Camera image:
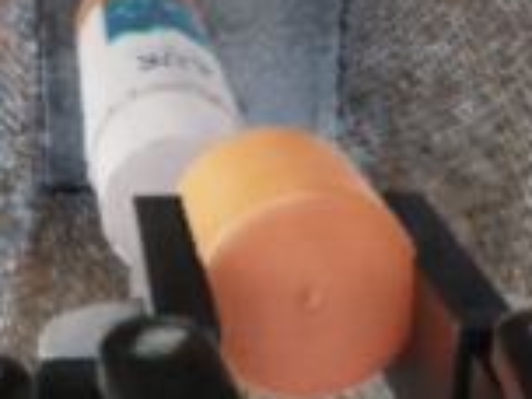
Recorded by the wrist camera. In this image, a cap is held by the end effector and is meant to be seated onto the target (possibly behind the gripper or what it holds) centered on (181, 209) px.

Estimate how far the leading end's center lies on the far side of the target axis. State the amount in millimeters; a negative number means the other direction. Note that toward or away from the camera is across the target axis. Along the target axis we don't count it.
-1
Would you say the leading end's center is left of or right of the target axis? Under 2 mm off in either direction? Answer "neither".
Right
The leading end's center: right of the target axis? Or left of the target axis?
Right
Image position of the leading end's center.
(268, 223)
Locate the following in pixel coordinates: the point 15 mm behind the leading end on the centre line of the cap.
(292, 267)
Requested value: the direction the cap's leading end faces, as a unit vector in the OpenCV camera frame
[-0.02, -0.22, 0.98]
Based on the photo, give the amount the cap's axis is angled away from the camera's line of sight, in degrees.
24
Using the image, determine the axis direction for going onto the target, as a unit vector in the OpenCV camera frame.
[0.00, -0.29, 0.96]
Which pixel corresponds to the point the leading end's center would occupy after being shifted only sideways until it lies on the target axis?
(192, 255)
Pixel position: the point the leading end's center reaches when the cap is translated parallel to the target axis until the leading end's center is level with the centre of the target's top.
(251, 180)
